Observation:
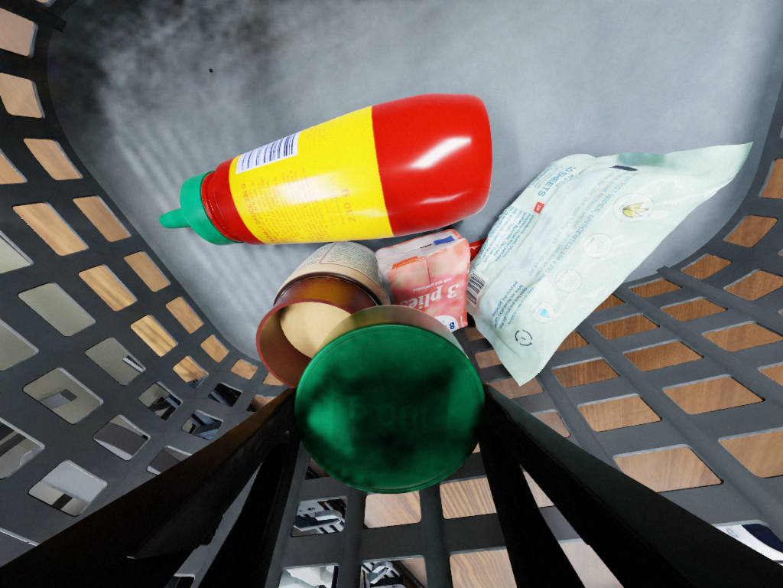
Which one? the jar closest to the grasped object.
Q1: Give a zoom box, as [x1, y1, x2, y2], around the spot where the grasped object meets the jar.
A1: [220, 160, 630, 570]
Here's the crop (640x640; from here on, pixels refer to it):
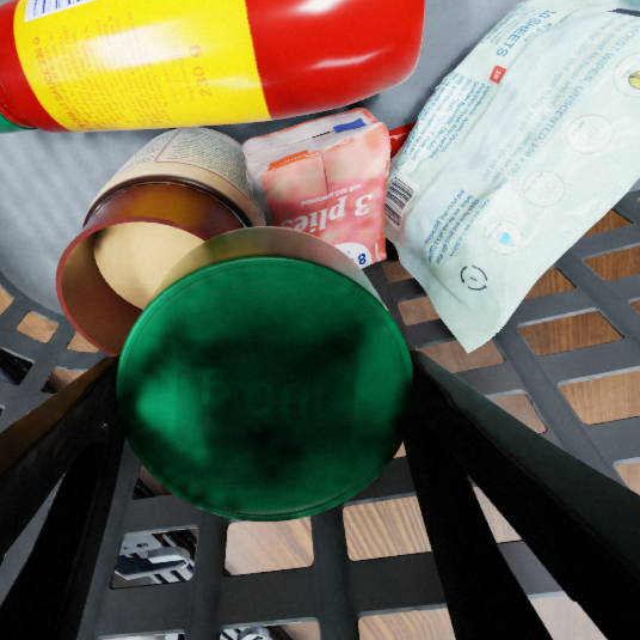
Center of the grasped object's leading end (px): [265, 342]
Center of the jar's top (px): [154, 301]
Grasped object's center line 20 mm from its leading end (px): [265, 388]
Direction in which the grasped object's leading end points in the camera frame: [0.00, -0.20, 0.98]
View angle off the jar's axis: 43.7 degrees
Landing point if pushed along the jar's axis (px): [266, 313]
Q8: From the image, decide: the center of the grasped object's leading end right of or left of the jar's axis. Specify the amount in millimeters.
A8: Right, 34.5 mm
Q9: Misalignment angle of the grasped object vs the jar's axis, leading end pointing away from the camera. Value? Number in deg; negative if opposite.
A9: 15.9
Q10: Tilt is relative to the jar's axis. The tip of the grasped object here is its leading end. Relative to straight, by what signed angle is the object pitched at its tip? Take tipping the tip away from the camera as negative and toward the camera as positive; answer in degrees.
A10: -15.9°
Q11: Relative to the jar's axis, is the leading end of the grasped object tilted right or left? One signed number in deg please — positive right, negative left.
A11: 2.5
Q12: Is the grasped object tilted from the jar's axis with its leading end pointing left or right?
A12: Right
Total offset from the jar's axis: 34.7 mm
